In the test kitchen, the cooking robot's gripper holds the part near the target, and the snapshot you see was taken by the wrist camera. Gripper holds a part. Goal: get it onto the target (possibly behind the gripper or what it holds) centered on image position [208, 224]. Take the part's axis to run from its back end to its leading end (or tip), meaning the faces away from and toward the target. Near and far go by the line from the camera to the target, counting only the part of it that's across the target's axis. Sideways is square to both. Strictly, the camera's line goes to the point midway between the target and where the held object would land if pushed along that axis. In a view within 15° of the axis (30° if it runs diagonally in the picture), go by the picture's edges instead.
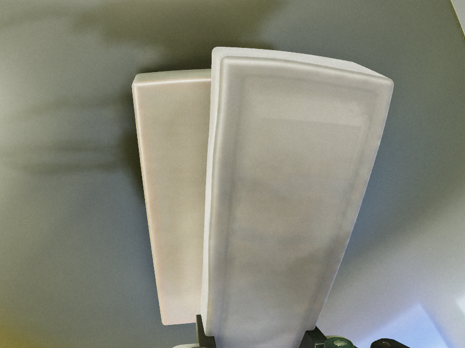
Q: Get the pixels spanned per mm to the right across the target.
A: 2.3

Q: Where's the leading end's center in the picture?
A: (264, 219)

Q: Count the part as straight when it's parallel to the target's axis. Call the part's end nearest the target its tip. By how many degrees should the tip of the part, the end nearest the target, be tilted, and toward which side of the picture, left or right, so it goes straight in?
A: 3.6° to the left

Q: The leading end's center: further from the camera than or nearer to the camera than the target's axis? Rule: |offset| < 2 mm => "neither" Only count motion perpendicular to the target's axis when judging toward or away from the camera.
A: neither

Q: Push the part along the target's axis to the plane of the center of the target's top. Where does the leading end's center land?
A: (257, 205)

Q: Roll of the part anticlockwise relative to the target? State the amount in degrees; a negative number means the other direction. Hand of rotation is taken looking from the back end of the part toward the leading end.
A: -2.8

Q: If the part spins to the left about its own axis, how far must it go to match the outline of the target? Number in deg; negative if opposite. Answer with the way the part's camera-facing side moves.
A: +2.8

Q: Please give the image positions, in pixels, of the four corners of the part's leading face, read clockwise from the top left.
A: (209, 46), (355, 61), (289, 320), (199, 324)

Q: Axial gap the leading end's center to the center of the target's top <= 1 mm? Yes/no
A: No

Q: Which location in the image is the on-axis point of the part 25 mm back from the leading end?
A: (280, 262)

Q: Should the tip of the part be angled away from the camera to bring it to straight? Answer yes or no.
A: yes

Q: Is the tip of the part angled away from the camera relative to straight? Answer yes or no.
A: no
